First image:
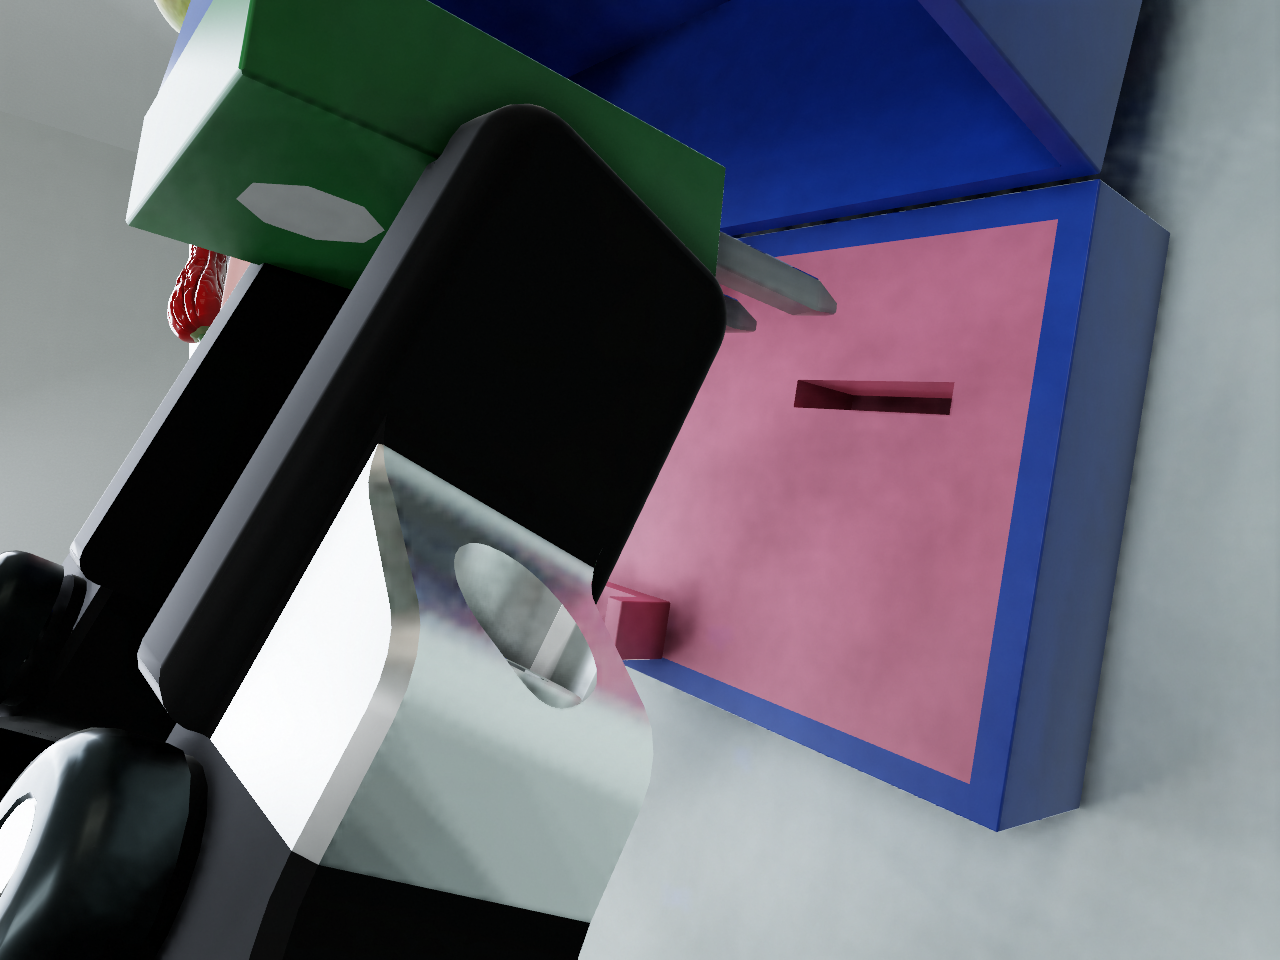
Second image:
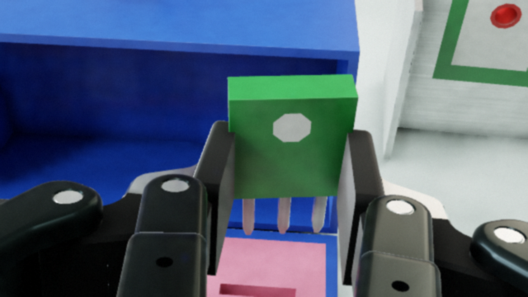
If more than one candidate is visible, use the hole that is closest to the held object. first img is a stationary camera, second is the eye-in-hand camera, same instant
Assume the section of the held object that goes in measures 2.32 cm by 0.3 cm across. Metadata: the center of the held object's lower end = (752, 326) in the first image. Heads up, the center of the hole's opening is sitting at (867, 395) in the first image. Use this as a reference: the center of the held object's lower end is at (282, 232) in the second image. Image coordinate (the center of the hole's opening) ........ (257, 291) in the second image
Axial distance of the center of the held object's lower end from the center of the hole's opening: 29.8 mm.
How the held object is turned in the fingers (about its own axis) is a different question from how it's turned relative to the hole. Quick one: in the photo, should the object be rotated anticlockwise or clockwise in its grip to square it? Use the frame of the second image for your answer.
It should be rotated clockwise in its grip.

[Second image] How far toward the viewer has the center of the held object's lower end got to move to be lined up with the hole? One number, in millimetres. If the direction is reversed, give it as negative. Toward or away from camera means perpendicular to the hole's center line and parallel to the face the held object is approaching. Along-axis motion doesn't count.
1.9

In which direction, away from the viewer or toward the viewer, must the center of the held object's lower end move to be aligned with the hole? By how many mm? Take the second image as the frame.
toward, 1.9 mm

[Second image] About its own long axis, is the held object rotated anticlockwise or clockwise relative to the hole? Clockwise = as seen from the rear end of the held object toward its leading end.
anticlockwise

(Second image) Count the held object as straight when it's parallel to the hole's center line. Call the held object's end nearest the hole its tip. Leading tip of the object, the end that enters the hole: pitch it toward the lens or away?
Away

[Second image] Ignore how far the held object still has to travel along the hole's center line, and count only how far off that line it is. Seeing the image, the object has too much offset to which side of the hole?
The right

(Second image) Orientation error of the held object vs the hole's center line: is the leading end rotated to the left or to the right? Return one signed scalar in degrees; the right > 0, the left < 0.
-1

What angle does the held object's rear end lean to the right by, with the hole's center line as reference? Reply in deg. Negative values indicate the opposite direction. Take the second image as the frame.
1

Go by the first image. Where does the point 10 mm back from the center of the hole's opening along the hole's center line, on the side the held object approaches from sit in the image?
(818, 382)

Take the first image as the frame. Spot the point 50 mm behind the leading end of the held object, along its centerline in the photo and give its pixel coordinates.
(247, 124)

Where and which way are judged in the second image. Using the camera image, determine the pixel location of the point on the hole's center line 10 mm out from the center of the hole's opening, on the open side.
(257, 274)

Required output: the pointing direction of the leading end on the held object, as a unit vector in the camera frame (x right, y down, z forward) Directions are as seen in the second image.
[-0.02, 0.72, 0.69]

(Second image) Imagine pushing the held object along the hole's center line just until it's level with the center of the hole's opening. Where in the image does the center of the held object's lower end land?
(279, 286)

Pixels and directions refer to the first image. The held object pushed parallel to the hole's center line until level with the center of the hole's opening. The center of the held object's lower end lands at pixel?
(916, 379)
